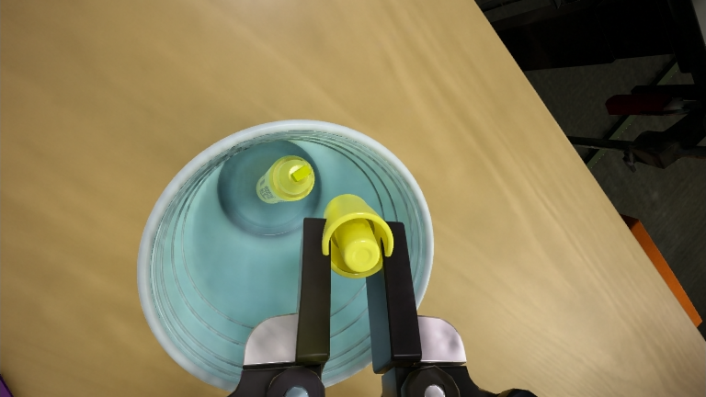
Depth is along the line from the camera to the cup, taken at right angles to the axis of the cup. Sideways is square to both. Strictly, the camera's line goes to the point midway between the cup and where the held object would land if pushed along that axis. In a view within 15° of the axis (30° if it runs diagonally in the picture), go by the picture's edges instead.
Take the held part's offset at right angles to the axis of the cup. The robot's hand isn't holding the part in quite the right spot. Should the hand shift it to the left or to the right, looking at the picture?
It should shift it to the left.
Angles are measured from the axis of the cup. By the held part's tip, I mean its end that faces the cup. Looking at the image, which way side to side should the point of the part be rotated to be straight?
Left
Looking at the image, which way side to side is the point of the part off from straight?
Right
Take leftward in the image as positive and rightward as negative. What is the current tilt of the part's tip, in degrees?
-9°
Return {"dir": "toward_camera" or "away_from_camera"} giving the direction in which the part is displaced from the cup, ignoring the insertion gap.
{"dir": "toward_camera"}
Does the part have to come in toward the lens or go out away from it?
out
